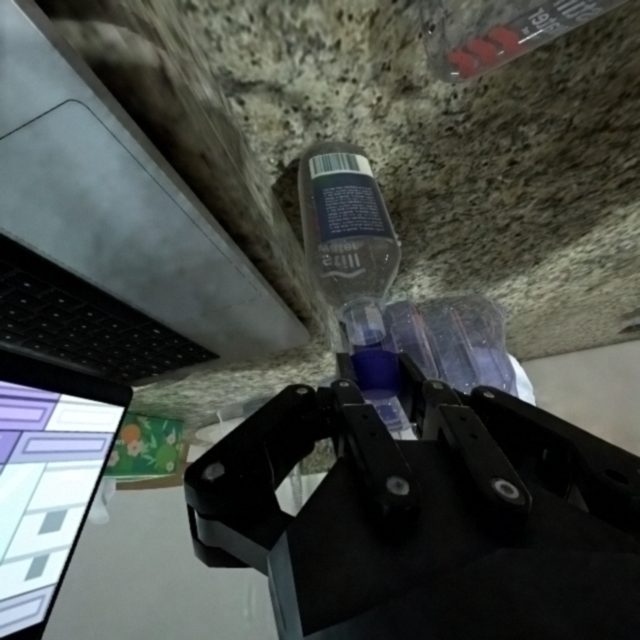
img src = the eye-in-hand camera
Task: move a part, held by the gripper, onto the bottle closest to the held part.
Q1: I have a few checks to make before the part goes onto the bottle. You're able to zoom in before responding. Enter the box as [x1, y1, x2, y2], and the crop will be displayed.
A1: [320, 300, 430, 410]
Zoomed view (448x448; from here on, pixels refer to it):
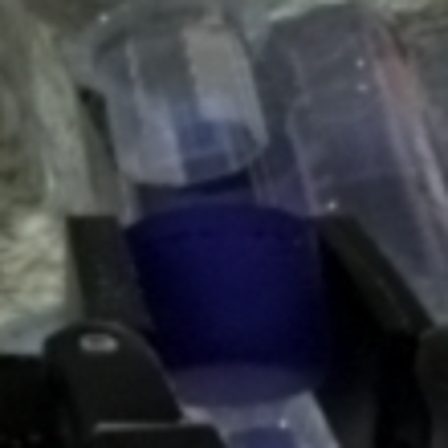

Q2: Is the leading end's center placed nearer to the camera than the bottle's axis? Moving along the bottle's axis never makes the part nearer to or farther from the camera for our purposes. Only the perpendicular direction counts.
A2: Yes

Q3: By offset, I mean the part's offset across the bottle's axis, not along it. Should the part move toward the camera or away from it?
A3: away

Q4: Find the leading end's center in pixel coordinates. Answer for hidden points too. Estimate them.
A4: (212, 244)

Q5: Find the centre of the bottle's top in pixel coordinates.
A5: (192, 152)

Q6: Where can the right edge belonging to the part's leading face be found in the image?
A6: (316, 235)

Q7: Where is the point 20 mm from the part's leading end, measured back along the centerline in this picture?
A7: (225, 382)

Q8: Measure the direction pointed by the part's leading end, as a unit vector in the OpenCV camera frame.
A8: [0.00, -0.86, 0.50]

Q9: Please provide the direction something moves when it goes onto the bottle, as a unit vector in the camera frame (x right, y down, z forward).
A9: [-0.11, -0.86, 0.51]

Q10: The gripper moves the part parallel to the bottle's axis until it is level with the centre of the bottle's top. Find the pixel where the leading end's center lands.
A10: (189, 139)

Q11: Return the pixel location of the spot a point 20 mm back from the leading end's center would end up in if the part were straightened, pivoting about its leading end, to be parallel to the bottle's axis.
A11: (242, 381)
